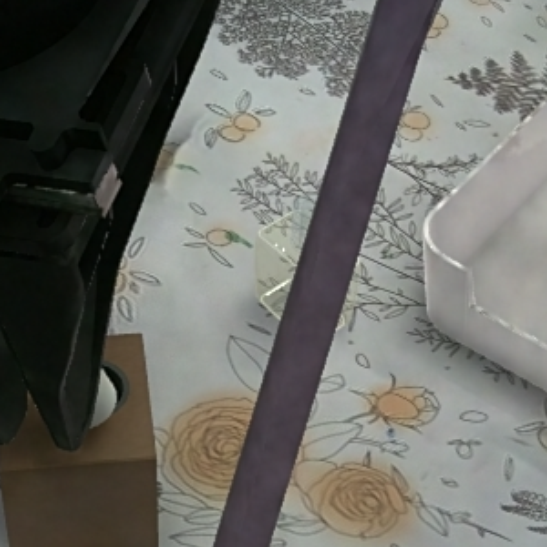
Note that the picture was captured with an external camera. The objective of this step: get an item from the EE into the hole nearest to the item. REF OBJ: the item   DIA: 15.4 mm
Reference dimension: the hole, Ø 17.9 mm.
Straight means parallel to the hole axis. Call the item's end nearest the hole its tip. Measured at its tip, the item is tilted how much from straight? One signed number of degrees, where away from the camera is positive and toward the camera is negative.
+8°
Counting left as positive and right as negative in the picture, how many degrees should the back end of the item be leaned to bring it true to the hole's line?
-17°
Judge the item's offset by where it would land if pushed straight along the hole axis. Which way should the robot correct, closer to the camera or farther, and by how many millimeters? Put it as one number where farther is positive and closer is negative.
+10.2 mm
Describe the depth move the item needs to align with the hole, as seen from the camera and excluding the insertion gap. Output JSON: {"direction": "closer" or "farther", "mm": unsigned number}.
{"direction": "farther", "mm": 10.2}
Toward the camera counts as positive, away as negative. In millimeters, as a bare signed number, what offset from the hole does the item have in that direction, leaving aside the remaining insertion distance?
10.2
